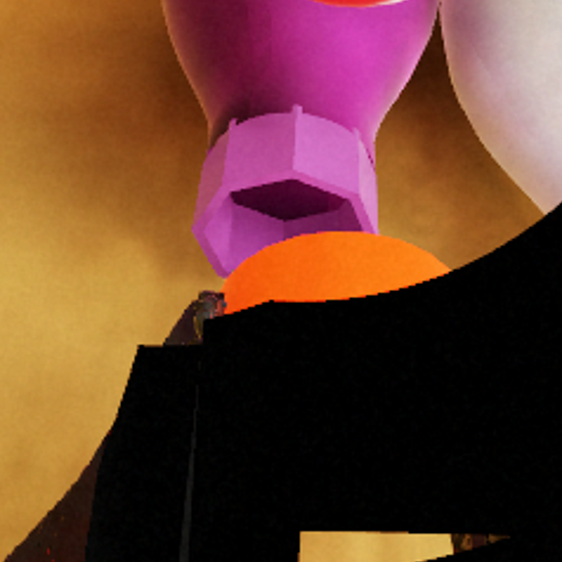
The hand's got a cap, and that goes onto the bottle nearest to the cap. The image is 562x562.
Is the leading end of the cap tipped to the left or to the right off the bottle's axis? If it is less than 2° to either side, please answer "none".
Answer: none

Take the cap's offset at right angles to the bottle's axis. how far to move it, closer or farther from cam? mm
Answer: farther, 2 mm

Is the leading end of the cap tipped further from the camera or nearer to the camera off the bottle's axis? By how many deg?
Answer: Nearer, 1°

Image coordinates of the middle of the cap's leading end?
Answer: (341, 315)

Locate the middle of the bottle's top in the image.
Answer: (285, 236)

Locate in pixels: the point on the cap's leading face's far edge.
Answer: (337, 387)

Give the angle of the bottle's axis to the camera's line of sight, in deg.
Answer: 49°

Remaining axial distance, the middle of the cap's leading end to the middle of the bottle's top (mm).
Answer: 13 mm

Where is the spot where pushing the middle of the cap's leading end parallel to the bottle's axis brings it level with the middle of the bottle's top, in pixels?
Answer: (341, 228)
